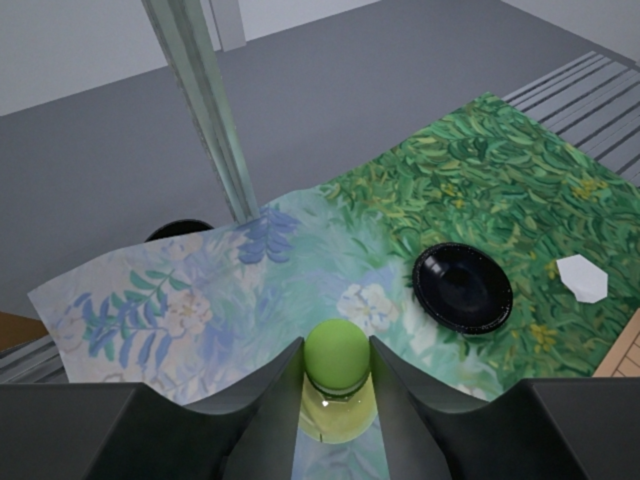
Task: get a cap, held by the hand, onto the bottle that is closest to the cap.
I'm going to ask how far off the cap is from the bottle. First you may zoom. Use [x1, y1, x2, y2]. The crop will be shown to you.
[250, 300, 380, 430]
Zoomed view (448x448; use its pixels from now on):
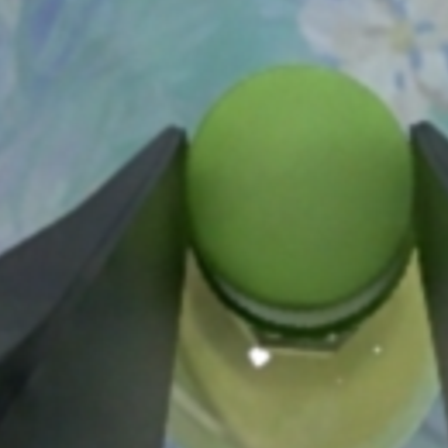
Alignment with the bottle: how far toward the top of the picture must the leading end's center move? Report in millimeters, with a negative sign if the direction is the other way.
-5
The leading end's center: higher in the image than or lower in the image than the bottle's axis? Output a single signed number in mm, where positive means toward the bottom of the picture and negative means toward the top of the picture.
-5
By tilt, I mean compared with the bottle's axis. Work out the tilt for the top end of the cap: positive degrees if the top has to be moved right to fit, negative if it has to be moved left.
+4°
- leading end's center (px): [301, 207]
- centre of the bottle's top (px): [302, 252]
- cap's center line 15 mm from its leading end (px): [300, 186]
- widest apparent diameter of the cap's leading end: 252 px
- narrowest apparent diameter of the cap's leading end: 232 px
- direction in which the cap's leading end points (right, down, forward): [0.07, 0.53, 0.85]
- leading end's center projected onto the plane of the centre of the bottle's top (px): [298, 216]
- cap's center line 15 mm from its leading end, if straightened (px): [309, 188]
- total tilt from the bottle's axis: 4°
